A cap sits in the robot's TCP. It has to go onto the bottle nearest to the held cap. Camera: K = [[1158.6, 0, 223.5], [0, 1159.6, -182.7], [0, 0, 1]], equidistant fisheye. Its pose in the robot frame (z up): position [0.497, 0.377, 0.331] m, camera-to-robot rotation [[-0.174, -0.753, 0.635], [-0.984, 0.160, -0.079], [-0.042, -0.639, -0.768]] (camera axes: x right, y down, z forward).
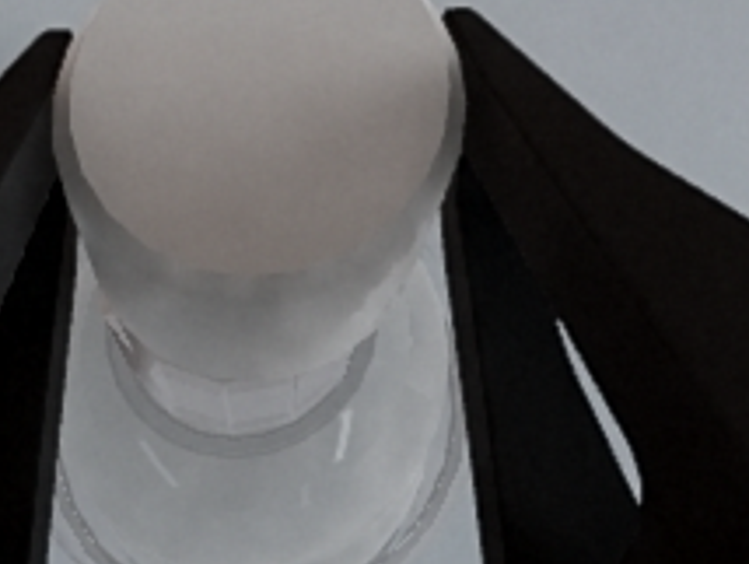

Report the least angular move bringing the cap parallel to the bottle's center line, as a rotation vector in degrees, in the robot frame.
[-1, 0, 0]
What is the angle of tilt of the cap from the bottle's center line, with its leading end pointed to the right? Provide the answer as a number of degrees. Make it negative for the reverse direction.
-1
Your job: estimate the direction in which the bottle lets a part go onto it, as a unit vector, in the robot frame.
[0.00, 0.00, -1.00]
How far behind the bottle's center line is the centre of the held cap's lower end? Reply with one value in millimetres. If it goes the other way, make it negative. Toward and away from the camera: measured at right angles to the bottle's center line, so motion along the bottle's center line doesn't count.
2
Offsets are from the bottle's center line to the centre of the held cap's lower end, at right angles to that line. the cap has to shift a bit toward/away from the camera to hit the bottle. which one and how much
toward, 2 mm
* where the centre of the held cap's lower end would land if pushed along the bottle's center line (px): (258, 244)
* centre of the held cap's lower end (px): (257, 209)
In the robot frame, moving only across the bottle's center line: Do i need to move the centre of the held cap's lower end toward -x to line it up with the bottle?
yes
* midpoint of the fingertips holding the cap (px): (257, 69)
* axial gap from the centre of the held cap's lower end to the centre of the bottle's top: 12 mm
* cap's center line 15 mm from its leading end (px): (257, 155)
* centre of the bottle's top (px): (234, 259)
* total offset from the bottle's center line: 3 mm
